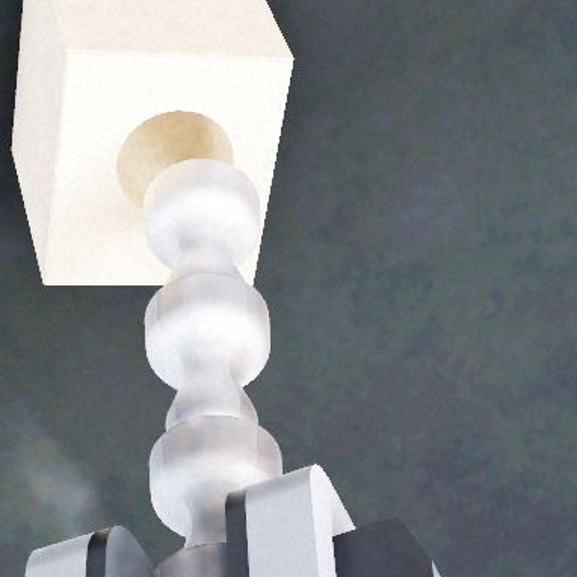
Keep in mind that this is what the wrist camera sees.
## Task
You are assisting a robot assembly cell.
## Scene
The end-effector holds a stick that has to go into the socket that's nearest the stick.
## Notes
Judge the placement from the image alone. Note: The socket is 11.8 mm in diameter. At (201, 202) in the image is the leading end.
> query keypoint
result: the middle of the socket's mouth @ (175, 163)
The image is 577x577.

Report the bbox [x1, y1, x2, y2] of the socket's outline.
[116, 110, 233, 214]
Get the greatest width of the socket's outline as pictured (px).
119 px
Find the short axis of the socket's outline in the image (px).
102 px
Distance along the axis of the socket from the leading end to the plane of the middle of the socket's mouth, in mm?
10 mm
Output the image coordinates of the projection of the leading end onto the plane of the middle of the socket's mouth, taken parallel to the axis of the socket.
(181, 149)
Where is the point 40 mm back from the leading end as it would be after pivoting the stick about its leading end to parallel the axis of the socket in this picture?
(301, 474)
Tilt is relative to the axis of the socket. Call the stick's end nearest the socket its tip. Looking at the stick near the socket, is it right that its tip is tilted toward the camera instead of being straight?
Yes
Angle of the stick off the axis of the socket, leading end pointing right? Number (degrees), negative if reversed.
+11
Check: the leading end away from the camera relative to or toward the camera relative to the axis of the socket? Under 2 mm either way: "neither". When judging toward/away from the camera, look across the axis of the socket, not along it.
neither
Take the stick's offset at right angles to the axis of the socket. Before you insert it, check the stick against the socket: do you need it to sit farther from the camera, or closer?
Farther
